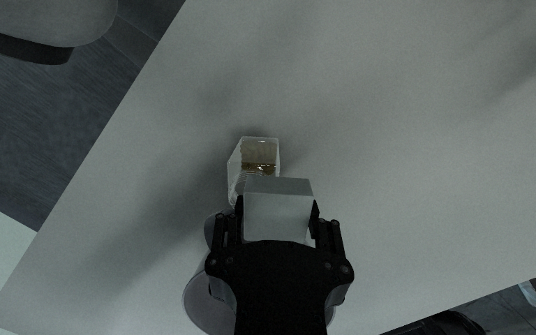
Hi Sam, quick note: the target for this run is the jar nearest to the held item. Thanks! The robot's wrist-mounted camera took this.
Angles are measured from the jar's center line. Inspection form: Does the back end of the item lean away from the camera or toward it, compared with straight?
The back end leans 4° away from the camera.
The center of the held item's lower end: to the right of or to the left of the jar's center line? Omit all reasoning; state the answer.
right
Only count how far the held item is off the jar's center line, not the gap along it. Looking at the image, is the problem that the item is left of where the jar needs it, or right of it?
It's right of it.
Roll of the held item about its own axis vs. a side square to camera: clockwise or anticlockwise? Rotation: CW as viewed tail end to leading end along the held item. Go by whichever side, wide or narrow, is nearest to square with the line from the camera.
clockwise
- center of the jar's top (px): (250, 198)
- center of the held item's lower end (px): (276, 201)
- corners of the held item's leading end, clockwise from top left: (247, 174), (309, 178), (301, 224), (247, 220)
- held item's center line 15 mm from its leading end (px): (276, 211)
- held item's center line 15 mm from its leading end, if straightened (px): (276, 210)
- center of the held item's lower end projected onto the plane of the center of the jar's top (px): (276, 198)
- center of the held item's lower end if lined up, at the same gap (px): (249, 201)
